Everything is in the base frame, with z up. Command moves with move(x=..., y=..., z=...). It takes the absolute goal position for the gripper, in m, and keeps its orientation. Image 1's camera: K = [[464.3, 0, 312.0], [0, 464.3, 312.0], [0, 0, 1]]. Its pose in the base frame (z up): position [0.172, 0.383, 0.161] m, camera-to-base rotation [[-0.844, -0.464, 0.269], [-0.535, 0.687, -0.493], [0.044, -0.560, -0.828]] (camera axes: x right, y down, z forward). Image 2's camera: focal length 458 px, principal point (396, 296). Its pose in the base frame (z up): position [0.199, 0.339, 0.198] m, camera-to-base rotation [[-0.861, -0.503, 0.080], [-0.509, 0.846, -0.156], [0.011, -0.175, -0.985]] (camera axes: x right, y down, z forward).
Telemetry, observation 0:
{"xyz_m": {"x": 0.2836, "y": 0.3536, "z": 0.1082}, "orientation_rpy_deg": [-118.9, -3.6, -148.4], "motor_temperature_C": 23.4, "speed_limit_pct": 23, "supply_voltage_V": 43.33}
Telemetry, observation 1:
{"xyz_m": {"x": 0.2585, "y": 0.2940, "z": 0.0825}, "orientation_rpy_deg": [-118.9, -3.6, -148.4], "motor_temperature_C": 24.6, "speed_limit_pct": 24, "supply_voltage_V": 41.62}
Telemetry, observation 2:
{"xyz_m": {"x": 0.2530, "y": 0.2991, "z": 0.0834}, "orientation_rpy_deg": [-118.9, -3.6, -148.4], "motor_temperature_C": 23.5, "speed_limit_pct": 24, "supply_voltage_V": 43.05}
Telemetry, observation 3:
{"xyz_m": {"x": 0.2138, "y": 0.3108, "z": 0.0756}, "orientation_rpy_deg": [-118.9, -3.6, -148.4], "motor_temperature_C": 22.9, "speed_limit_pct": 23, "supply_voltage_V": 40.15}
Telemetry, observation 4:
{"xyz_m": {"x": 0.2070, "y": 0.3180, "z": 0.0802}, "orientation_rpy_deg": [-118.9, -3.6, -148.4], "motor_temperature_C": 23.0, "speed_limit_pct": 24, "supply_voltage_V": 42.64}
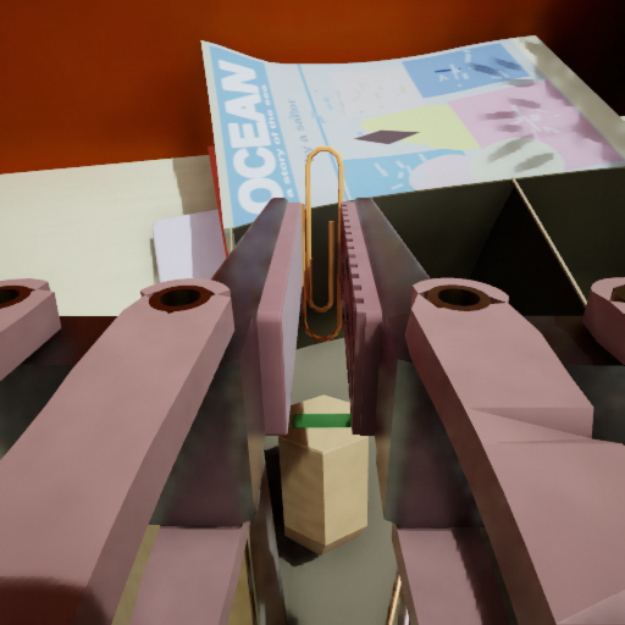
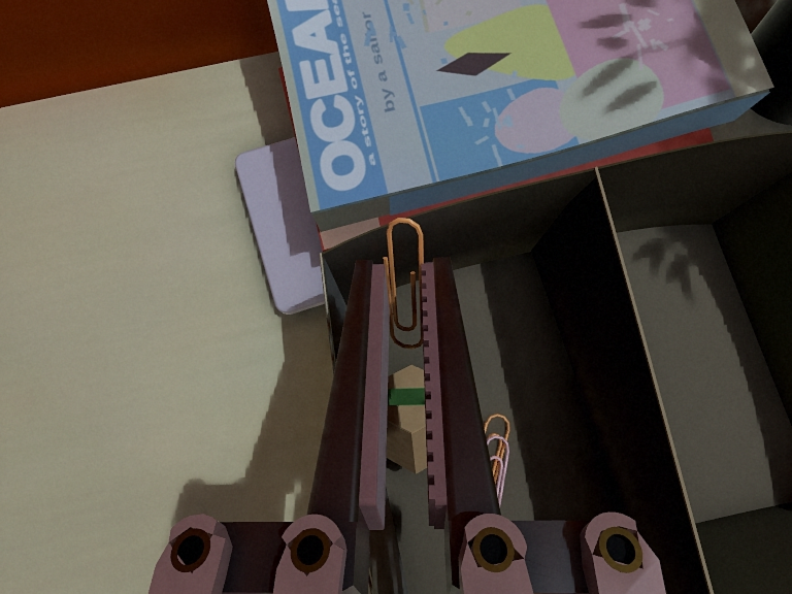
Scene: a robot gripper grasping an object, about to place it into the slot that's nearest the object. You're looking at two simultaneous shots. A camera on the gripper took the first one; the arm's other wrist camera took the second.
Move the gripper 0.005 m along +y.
move(x=0.2070, y=0.3230, z=0.0802)
